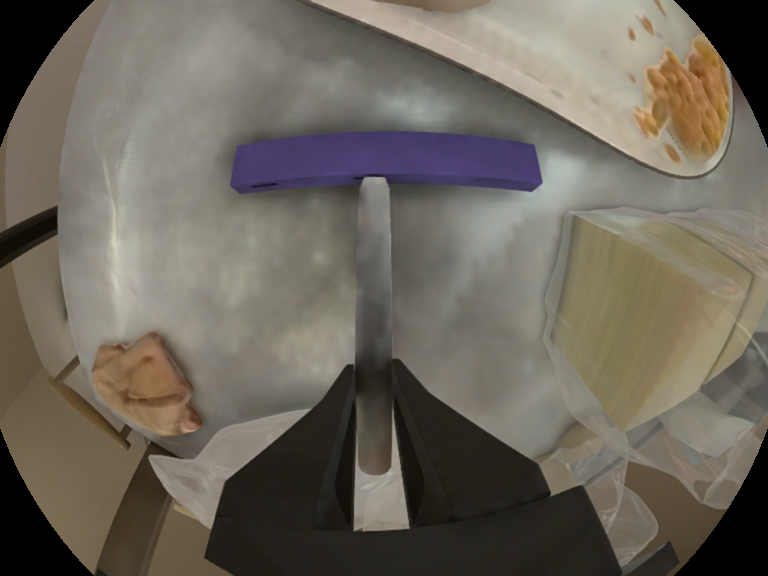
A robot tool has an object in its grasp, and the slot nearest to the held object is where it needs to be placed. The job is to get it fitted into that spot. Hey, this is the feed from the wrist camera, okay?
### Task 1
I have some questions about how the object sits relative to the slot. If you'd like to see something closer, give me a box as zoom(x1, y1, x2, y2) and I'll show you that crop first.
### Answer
zoom(320, 160, 460, 300)
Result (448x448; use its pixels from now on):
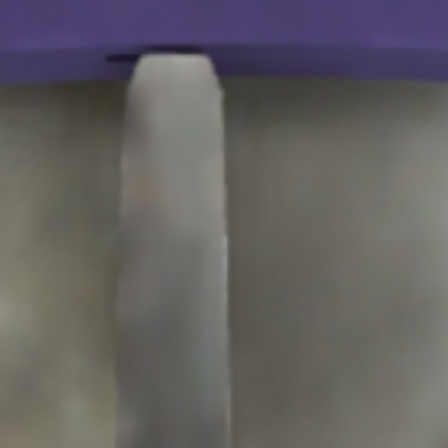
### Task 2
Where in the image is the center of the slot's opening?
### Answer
[156, 57]
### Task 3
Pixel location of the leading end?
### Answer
[174, 55]
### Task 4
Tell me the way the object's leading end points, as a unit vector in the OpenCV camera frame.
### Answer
[0.01, -0.98, -0.19]
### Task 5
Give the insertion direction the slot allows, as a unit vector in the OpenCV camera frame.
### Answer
[-0.02, -1.00, 0.06]
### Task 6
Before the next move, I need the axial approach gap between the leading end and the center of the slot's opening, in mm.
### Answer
1.4
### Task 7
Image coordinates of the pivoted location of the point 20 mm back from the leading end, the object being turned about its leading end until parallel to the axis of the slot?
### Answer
[175, 220]
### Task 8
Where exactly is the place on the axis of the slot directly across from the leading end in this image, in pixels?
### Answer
[156, 67]
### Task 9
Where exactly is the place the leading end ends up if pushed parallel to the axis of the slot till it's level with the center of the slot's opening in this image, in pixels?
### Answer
[174, 45]
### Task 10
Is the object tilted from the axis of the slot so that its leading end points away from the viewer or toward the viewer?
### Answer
Toward
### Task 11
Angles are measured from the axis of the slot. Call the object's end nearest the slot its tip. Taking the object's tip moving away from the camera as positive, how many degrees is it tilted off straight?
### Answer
-14.7°
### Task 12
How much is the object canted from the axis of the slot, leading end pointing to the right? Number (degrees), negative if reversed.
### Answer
0.8
